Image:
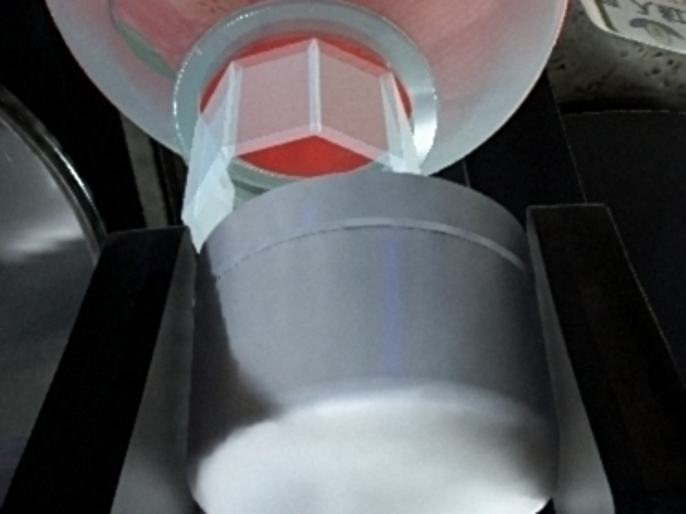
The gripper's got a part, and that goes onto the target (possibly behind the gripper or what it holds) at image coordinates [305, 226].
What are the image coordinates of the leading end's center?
(363, 272)
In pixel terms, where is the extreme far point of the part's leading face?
(363, 359)
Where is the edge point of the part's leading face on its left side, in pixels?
(196, 279)
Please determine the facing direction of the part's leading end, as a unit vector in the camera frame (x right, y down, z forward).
[-0.01, -0.68, 0.74]
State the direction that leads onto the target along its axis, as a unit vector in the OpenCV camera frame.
[0.01, -0.47, 0.88]
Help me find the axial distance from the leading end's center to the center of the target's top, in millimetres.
12.1 mm
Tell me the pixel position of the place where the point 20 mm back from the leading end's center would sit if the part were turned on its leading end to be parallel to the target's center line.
(376, 449)
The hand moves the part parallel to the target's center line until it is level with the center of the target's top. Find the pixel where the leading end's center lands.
(357, 192)
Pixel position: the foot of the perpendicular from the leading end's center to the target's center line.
(305, 308)
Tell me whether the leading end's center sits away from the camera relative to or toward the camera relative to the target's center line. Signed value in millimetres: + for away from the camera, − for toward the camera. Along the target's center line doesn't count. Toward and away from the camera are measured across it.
-4.1
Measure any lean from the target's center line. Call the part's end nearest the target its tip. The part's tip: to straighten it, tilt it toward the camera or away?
Away, by 15°.
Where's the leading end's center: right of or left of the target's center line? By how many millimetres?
Right, 5.5 mm
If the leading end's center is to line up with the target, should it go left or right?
Left
